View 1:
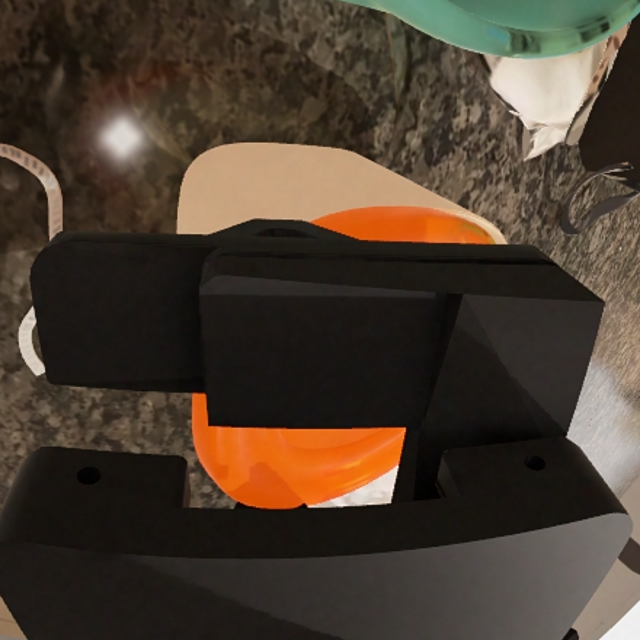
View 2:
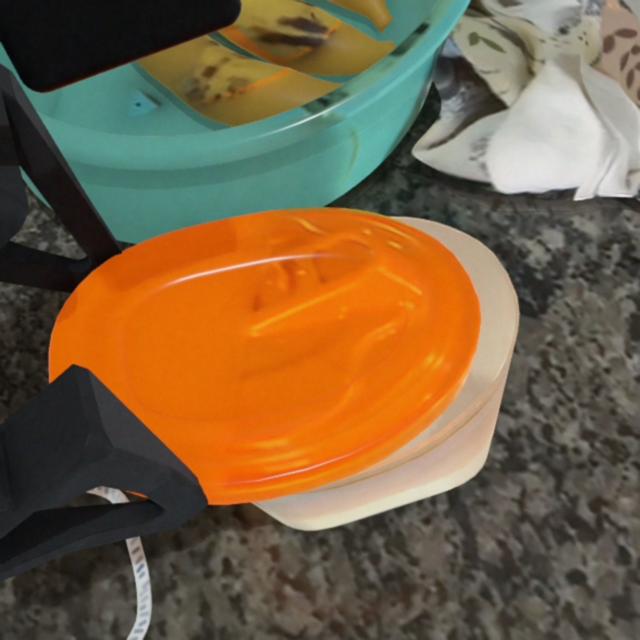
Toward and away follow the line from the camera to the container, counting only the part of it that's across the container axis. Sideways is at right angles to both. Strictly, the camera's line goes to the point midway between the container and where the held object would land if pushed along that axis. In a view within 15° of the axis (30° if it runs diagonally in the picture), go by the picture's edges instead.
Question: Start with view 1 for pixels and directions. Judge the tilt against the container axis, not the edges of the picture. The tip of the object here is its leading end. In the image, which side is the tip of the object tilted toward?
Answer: Left

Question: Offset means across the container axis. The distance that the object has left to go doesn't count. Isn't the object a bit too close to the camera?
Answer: Yes

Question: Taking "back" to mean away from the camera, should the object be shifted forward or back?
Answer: back

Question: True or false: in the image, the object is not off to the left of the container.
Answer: False
